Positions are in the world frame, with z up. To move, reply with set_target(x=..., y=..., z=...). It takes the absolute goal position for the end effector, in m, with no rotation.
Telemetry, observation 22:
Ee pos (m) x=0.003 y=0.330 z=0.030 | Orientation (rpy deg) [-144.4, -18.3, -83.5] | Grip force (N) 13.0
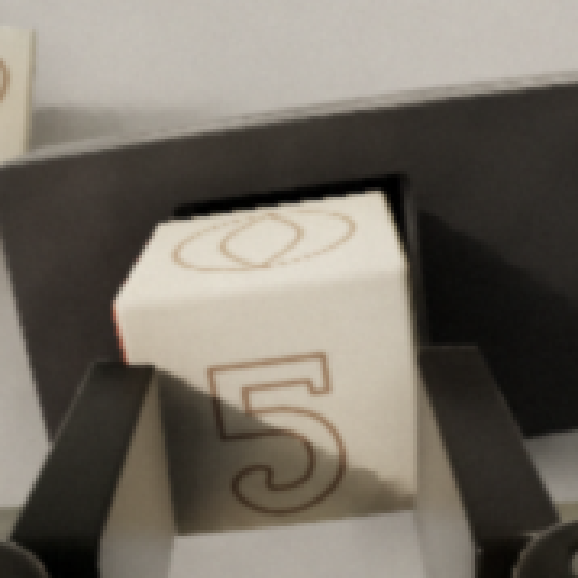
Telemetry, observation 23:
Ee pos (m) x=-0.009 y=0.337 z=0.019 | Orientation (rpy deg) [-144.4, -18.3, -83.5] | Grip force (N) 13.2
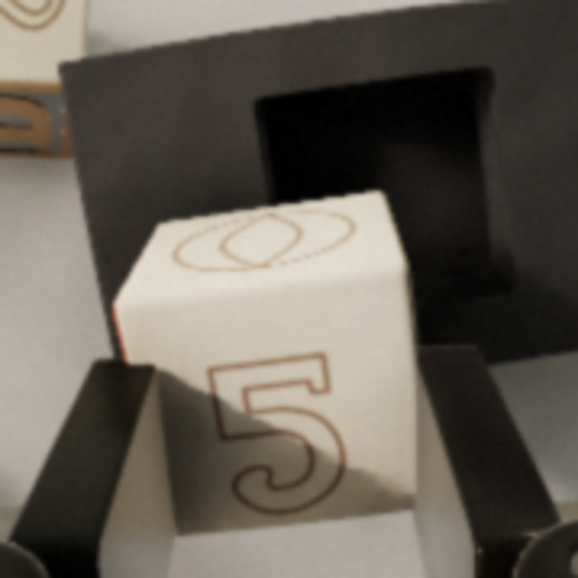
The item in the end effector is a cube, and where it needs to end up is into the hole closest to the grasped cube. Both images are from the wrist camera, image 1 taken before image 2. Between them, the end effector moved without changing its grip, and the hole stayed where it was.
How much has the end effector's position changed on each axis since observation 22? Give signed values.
x=-0.012 y=0.007 z=-0.011

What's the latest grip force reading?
13.2 N
